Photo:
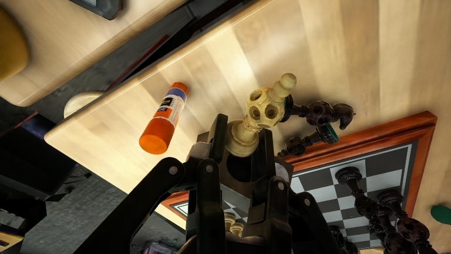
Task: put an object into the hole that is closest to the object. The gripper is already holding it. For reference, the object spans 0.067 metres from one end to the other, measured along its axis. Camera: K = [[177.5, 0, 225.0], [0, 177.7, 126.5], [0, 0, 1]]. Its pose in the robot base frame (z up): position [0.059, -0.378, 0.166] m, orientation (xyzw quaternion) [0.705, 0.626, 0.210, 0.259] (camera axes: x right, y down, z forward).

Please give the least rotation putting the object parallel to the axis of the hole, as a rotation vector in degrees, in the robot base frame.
[0, -2, 4]
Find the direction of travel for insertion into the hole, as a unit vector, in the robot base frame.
[0.89, -0.36, -0.28]
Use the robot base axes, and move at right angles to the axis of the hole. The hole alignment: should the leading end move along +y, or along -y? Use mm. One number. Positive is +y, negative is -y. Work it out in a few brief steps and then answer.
Move right ≈ 12.9 mm, along [0.35, 0.93, -0.10]
Move down in the image ≈ 8.0 mm, along [0.29, -0.01, 0.96]
y: 12.9 × 0.93 + 8.0 × -0.01 = 11.9 mm
Answer: 11.9
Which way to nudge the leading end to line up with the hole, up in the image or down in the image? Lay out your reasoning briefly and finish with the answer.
Leading end at [238, 139], hole at [243, 164]
Gap along the axis ≈ 27.8 mm
Pushed straight in, it lands at [228, 154]
Its miss has a component of 8.4 px up in the image
Scale that way ≈ 1.05 px/mm
Offset = 8.4 / 1.05 = 8.0 mm
Answer: Down
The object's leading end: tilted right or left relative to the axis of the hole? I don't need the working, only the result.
Left
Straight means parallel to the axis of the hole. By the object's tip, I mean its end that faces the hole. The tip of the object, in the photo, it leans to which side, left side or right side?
left
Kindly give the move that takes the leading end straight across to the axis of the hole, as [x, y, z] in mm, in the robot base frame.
[6.9, 12.0, 6.3]
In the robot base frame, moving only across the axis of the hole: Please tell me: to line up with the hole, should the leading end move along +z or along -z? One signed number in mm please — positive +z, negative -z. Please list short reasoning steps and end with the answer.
Move right ≈ 12.9 mm, along [0.35, 0.93, -0.10]
Move down in the image ≈ 8.0 mm, along [0.29, -0.01, 0.96]
z: 12.9 × -0.1 + 8.0 × 0.96 = 6.4 mm
Answer: 6.4
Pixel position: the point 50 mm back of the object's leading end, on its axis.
[271, 98]
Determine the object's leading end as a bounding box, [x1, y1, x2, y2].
[219, 123, 255, 157]
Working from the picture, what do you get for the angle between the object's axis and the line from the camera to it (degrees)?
35 deg
